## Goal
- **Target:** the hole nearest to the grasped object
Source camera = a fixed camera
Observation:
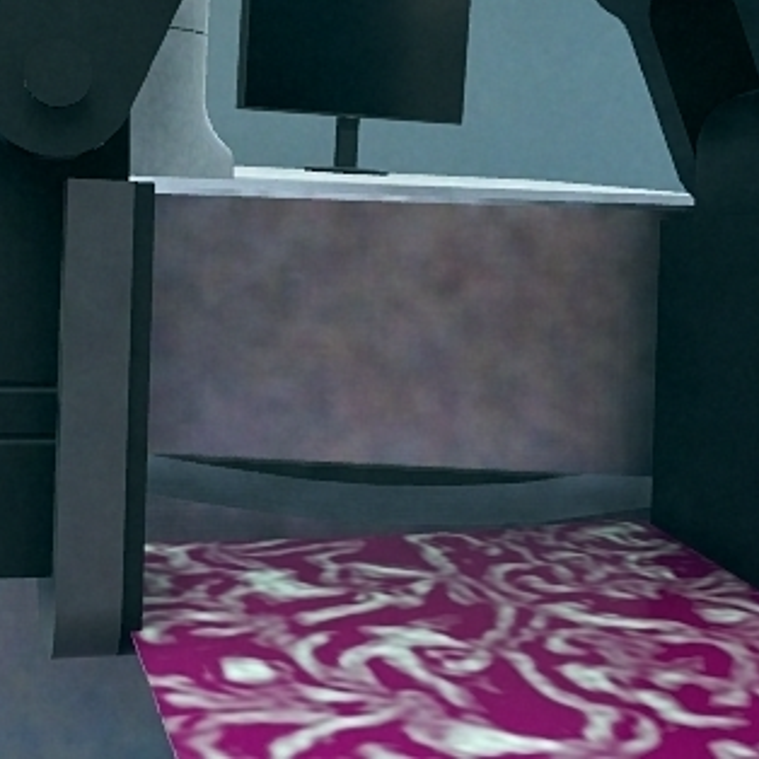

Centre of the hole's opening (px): (380, 494)
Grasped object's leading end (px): (387, 533)
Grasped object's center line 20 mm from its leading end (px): (459, 602)
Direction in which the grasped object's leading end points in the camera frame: [-0.27, -0.11, 0.96]
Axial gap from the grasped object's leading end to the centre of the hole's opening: 1.22 cm
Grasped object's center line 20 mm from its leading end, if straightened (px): (398, 601)
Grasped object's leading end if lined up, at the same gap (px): (385, 525)
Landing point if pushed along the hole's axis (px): (383, 501)
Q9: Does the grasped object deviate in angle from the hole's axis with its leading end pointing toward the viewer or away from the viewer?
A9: Toward
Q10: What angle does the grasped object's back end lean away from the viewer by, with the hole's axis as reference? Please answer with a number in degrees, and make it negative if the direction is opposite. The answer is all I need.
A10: 3
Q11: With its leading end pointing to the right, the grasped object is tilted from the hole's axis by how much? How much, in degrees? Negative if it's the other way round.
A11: -15
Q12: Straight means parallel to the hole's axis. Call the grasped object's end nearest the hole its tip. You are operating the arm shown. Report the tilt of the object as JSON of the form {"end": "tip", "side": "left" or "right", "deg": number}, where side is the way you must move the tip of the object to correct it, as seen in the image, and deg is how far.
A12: {"end": "tip", "side": "right", "deg": 15}
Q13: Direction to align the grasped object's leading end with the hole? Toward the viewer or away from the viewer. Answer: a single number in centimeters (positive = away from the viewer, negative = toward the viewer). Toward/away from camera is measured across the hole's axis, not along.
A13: -0.08
